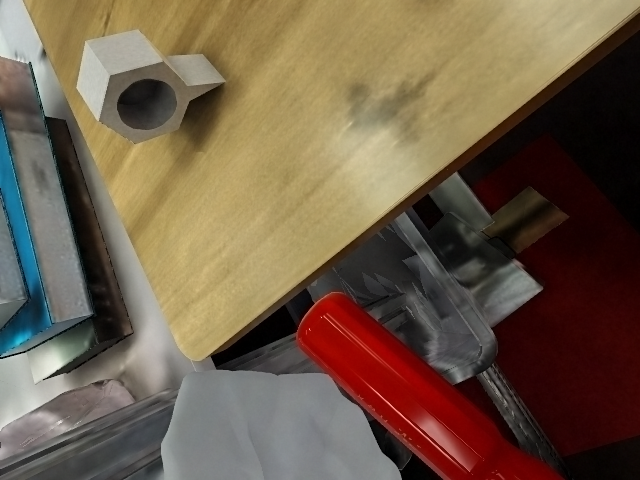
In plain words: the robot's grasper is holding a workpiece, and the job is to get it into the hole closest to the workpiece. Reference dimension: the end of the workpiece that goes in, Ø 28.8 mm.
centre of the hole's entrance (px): (148, 105)
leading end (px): (310, 310)
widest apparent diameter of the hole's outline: 60 px
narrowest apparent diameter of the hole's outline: 50 px
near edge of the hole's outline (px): (131, 83)
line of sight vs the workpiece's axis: 81°
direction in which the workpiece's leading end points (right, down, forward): [-0.75, -0.61, 0.25]
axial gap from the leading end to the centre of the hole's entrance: 132.1 mm
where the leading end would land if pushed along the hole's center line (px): (166, 113)
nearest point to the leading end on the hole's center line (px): (297, 313)
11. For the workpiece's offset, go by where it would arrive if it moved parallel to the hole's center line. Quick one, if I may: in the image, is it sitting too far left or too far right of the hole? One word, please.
right
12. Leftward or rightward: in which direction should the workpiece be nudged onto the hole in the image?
Leftward
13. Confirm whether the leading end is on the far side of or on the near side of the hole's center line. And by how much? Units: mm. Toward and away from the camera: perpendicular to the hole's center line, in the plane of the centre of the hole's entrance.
10.0 mm to the far side
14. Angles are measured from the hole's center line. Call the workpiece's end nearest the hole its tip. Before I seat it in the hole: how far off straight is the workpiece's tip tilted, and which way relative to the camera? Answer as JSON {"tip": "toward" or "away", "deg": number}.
{"tip": "toward", "deg": 2}
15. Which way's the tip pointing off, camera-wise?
Toward the camera.
